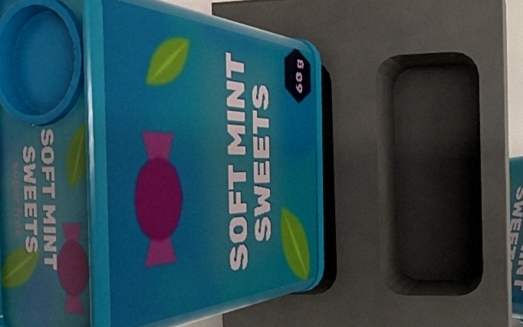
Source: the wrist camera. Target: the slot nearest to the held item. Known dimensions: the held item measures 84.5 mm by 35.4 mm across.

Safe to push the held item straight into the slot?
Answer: Not yet. Tilt the held item's rear end 13° towards the camera, pivoting on its leading end. Move the held item 4.6 mm down in the image and 3.9 mm away from the camera. Then push it straight in.

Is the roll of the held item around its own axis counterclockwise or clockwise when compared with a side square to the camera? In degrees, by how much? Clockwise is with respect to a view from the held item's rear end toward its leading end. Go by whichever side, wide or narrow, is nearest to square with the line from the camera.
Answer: 0°
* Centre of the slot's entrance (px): (285,178)
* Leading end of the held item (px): (277,166)
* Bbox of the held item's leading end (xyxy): [231, 37, 324, 292]
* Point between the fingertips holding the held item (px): (151,166)
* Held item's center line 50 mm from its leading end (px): (180,166)
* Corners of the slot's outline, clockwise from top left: (234,64), (330,58), (337,294), (242,293)
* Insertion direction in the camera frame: [0.20, -0.05, 0.98]
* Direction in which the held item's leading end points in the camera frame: [0.42, -0.04, 0.91]
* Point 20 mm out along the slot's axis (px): (267,179)
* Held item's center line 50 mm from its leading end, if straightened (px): (216,167)
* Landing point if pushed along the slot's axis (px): (295,165)
